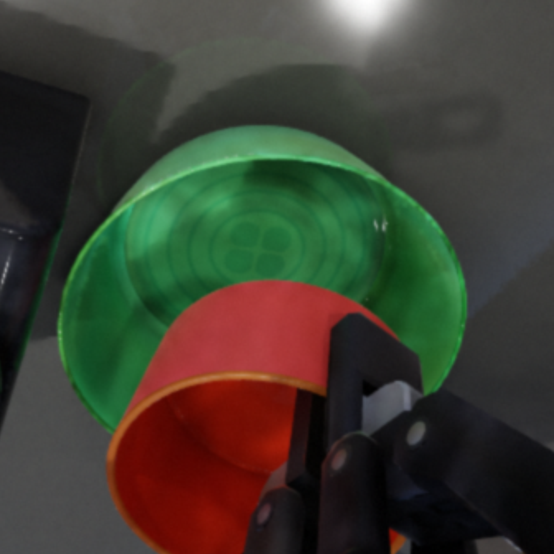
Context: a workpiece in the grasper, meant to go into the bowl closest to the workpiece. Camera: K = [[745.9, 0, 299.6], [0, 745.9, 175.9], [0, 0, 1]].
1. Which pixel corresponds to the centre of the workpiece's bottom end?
(291, 379)

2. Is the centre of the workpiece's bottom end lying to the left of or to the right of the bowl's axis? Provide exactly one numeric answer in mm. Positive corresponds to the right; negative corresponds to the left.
4.4

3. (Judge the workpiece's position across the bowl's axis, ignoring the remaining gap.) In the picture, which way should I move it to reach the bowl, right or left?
left

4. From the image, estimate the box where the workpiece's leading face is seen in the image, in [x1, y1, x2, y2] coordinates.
[170, 277, 416, 466]

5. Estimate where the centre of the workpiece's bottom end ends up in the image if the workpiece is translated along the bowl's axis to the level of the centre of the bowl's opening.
(284, 331)

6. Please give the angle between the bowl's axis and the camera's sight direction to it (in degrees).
41°

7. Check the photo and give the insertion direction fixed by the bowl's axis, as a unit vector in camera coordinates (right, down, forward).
[-0.12, -0.47, 0.87]

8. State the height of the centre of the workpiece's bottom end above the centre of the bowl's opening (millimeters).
19.5 mm

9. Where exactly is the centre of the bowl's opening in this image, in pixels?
(269, 336)

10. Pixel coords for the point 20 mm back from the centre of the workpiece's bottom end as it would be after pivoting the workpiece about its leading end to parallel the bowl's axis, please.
(300, 436)

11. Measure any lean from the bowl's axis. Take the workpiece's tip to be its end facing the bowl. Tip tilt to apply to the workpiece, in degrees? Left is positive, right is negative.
+15°

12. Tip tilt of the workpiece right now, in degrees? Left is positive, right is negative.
-15°
